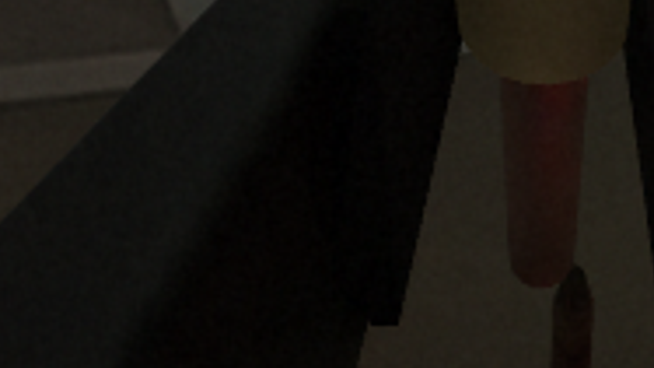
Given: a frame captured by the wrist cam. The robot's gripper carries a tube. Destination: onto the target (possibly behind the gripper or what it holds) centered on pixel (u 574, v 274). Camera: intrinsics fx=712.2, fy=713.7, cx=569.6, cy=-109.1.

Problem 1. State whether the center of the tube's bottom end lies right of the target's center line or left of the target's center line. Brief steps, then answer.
Bottom at (541, 253), target at (574, 274)
Gap along the axis ≈ 14.1 mm
Pushed straight on, it lands at (542, 293)
Its miss has a component of 32.2 px left
Scale that way ≈ 5.11 px/mm
Offset = 32.2 / 5.11 = 6.3 mm
Answer: left
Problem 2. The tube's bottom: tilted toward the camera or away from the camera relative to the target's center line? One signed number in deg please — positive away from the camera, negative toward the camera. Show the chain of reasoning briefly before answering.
If it were straight, the tube would be seen about 29° from end-on
It's seen about 24° from end-on
Its rear end leans 29 - 24 = 5° toward the camera, so its bottom points away from the camera
Answer: 5
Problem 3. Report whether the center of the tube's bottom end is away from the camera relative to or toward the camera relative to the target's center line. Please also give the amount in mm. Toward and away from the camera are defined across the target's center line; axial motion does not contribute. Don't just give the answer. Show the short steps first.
Bottom at (541, 253), target at (574, 274)
Gap along the axis ≈ 14.1 mm
Pushed straight on, it lands at (542, 293)
Its miss has a component of 19.2 px toward the camera
Scale that way ≈ 5.2 px/mm
Offset = 19.2 / 5.2 = 3.7 mm
Answer: toward, 3.7 mm
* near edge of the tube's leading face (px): (540, 289)
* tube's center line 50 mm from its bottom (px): (544, 89)
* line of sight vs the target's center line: 28°
